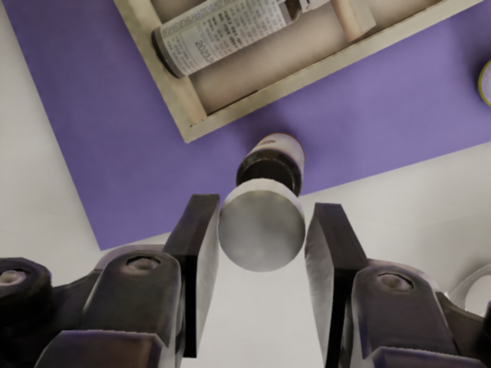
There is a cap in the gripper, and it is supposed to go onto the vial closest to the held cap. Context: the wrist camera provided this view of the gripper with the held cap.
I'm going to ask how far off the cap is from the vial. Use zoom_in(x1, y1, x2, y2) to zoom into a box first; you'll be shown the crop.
zoom_in(180, 110, 350, 280)
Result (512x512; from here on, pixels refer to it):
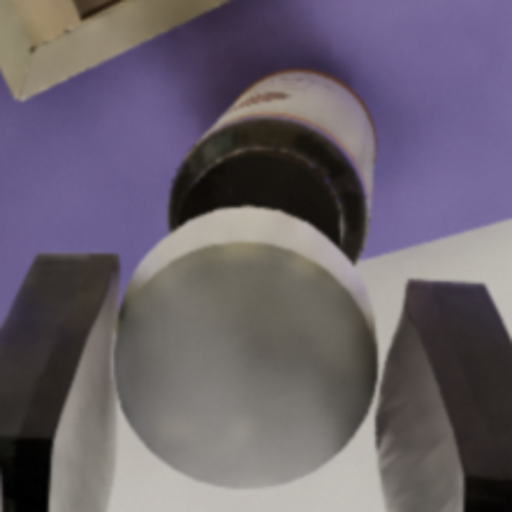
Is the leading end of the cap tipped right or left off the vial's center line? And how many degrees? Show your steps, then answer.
Leading end at (247, 318)
10 mm back along its center line: (244, 354)
If it were straight, that would be at (234, 353)
The difference has a component of 10.5 px right
At about 12.17 px/mm, that's 10.5 / 12.17 = 0.9 mm
Its back end leans asin(0.9 / 10) = 5° that way, so its leading end points left
Answer: Left, 5 deg
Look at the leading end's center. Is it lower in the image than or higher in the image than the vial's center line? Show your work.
Leading end at (247, 318), vial at (258, 235)
Gap along the axis ≈ 28.4 mm
Pushed straight on, it lands at (274, 244)
Its miss has a component of 8.3 px down in the image
Scale that way ≈ 8.74 px/mm
Offset = 8.3 / 8.74 = 0.9 mm
Answer: Lower
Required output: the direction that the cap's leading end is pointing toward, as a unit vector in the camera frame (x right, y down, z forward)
[0.06, -0.23, 0.97]
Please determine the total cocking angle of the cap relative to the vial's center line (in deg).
5 deg
